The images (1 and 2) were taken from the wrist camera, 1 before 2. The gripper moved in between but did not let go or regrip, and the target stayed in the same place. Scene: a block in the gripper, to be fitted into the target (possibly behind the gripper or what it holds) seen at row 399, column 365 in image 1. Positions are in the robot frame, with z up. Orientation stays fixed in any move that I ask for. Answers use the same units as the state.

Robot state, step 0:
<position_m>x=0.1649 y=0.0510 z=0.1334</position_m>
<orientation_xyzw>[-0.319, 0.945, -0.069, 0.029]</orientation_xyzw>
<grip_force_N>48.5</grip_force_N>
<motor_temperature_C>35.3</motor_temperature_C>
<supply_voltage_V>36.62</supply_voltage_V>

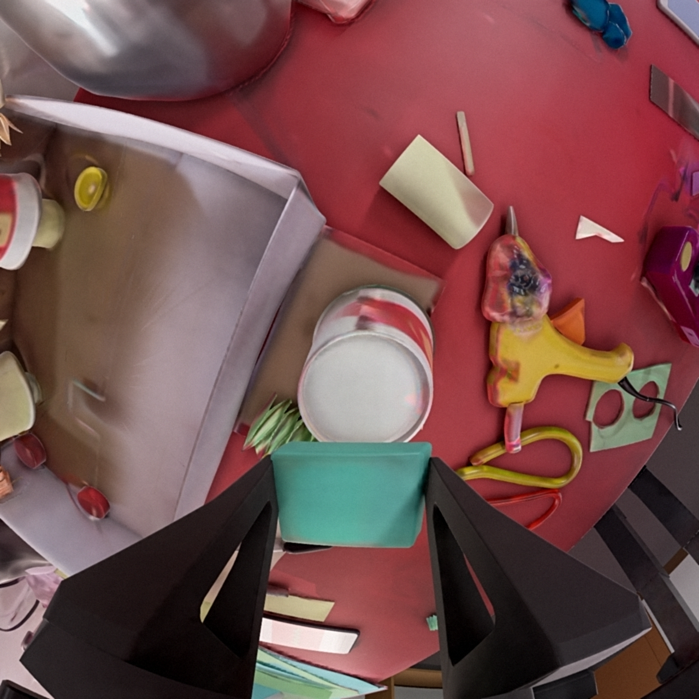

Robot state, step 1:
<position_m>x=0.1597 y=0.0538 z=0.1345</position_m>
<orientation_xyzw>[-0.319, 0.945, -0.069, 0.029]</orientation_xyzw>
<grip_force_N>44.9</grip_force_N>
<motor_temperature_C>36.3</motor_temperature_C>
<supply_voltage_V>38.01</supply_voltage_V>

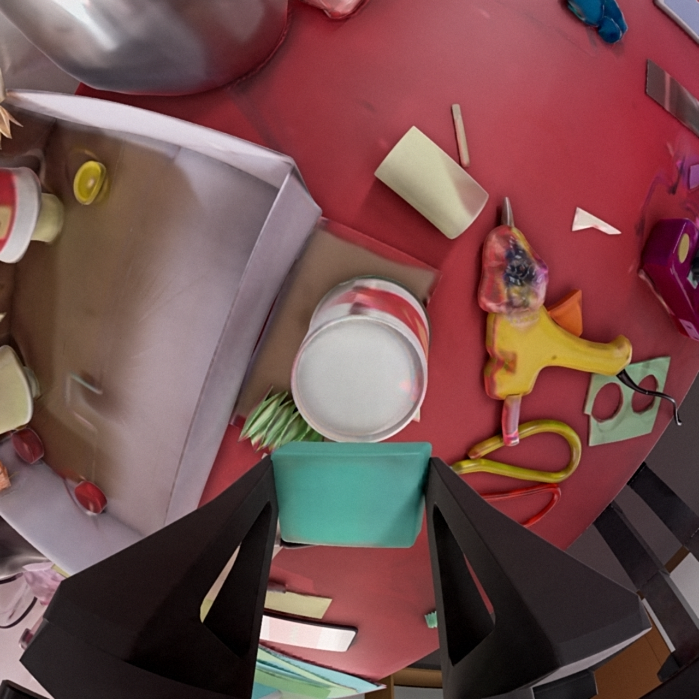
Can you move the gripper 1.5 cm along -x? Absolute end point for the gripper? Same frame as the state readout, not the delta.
x=0.1447 y=0.0538 z=0.1345
